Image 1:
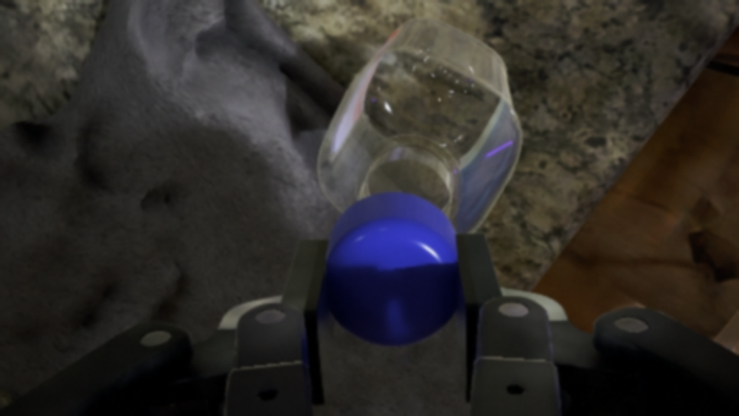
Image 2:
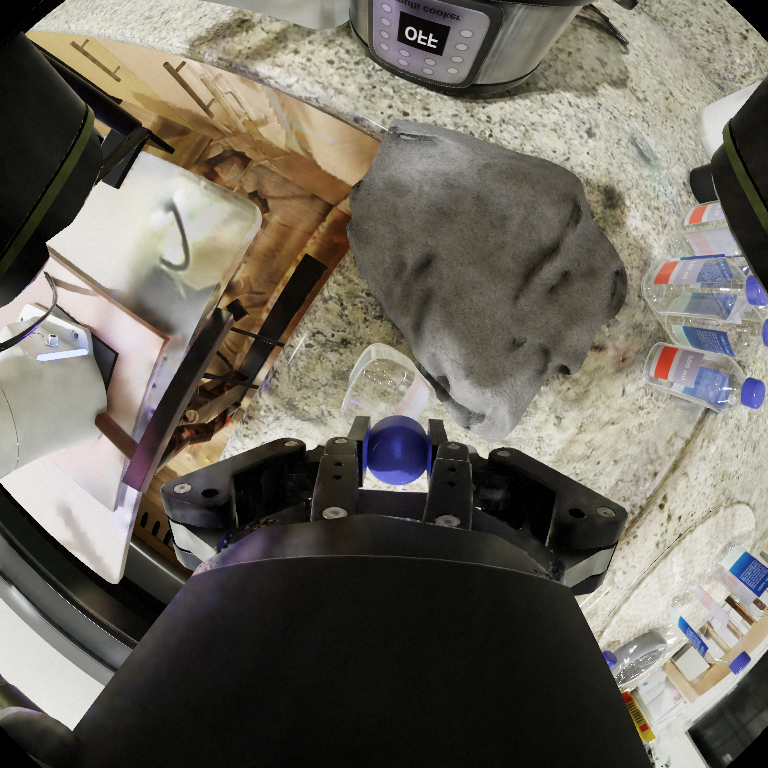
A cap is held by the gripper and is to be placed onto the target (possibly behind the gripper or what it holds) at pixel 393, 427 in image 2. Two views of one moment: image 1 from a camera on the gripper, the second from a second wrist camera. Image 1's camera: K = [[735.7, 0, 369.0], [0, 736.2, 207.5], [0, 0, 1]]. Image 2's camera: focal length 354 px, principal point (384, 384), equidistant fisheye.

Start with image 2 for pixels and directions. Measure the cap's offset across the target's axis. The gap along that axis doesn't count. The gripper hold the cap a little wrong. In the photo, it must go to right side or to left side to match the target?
Left side

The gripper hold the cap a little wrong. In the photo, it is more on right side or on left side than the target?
Right side

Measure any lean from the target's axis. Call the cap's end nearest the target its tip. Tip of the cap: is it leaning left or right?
Right.

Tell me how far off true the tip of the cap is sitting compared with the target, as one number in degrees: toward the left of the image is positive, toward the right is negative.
-4.5°

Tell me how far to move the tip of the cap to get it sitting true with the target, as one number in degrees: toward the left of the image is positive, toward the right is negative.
4.5°

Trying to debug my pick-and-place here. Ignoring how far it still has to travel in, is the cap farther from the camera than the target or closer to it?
Closer

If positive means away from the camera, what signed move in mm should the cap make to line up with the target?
+2 mm
